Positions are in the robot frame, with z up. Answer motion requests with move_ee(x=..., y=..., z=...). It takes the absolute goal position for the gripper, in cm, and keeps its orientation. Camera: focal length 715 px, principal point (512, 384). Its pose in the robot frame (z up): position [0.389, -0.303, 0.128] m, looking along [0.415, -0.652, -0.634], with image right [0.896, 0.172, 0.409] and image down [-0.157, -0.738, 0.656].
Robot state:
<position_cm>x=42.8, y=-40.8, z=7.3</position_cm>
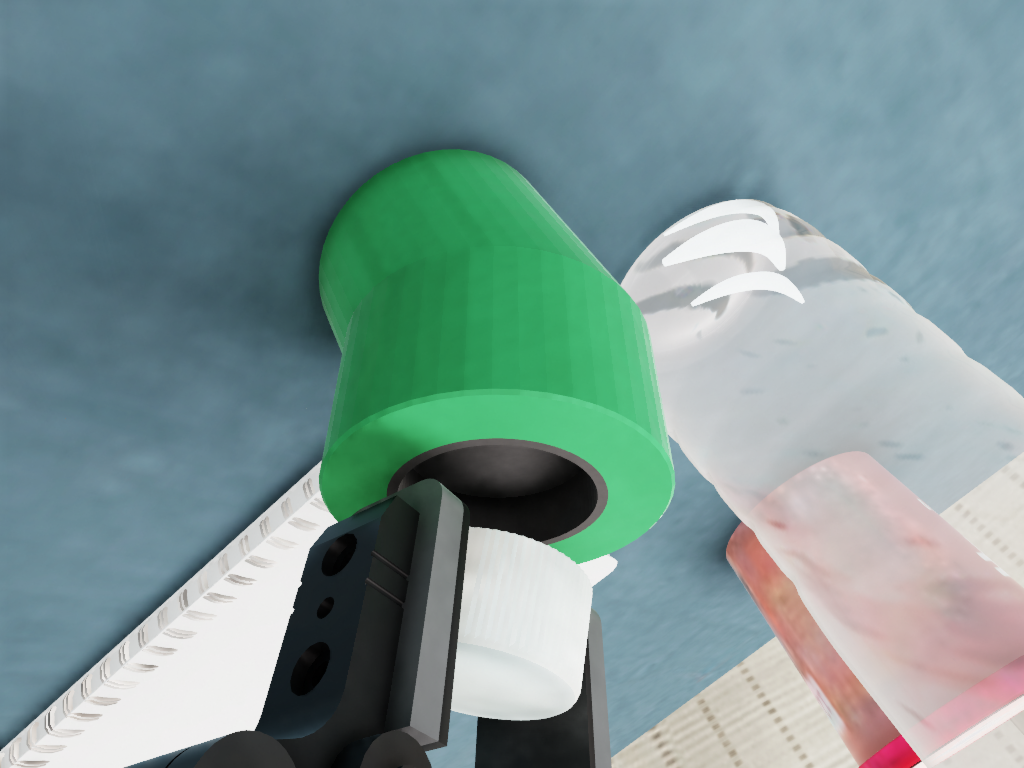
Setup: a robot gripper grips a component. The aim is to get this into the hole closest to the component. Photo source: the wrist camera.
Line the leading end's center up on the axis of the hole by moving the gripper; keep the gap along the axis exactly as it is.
move_ee(x=42.8, y=-40.5, z=7.3)

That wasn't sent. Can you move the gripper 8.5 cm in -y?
move_ee(x=42.8, y=-49.3, z=7.3)
